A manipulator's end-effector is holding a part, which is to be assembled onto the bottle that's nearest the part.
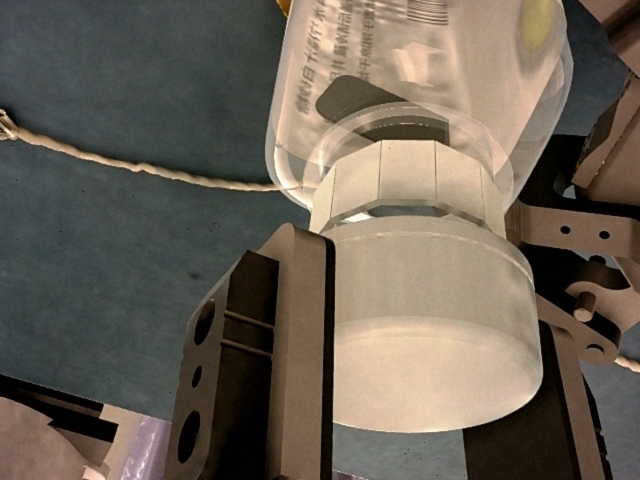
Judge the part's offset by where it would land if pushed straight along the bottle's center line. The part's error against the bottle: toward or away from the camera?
Toward
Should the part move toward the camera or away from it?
away
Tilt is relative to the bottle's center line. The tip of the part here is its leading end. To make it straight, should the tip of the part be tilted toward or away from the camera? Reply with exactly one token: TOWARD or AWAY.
AWAY
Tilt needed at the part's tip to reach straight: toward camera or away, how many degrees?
Away, 10°
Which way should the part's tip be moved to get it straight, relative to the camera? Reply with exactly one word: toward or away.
away
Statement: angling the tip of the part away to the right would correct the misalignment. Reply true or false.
true
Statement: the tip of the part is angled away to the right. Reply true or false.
false
